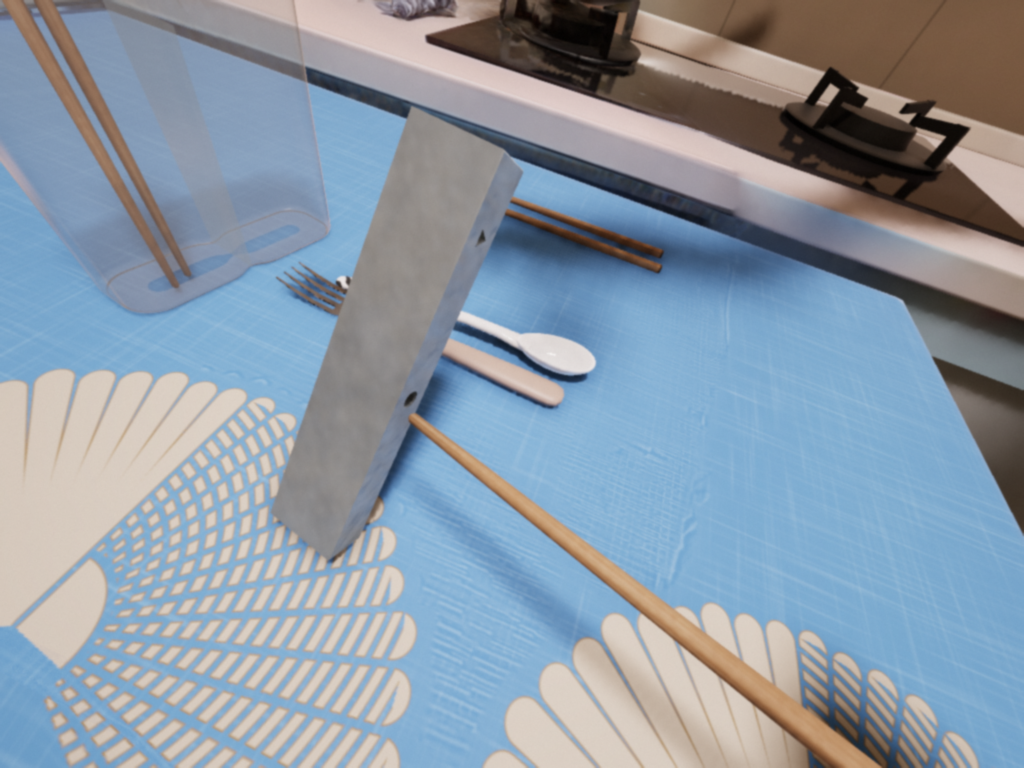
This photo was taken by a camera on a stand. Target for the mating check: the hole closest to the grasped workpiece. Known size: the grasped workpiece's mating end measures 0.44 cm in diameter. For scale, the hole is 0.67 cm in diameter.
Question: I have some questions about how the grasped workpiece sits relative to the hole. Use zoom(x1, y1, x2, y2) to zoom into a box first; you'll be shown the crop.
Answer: zoom(360, 370, 490, 500)
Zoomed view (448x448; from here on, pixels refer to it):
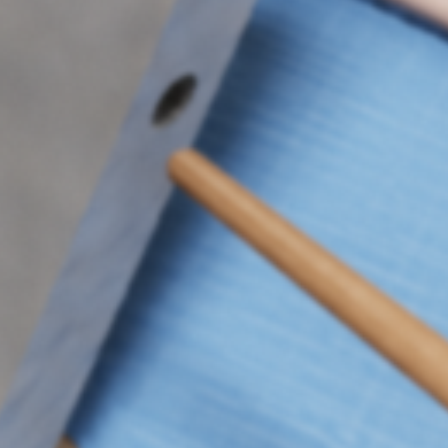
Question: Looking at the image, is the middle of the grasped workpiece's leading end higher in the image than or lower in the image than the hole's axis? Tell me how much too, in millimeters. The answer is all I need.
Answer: lower, 4.7 mm
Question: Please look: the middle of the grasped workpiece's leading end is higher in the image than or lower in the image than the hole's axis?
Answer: lower
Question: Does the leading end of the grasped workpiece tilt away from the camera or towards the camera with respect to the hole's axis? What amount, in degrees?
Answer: away, 8 deg
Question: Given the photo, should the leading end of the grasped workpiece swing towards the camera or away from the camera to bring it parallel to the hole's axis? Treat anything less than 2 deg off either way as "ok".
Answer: towards
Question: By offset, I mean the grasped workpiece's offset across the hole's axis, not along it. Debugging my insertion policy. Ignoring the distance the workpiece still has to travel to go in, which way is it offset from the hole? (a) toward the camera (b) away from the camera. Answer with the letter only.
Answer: a
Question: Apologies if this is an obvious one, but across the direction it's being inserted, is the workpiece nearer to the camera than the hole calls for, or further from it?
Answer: nearer
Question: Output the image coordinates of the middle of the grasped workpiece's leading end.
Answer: (175, 159)
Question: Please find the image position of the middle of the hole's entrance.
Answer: (174, 101)
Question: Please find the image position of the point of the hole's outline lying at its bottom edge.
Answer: (154, 129)
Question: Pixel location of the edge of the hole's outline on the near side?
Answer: (163, 93)
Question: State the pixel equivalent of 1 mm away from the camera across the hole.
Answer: 3.9
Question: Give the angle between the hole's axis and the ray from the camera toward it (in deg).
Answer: 67 deg
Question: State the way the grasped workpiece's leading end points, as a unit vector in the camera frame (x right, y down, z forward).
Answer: [-0.78, -0.51, 0.36]
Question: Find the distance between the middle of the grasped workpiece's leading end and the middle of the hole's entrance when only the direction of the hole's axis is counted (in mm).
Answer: 4.6 mm
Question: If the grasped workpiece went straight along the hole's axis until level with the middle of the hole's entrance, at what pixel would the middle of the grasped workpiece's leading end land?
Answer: (139, 134)
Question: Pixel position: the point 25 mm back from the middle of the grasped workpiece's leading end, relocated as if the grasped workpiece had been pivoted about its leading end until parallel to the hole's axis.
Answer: (378, 298)
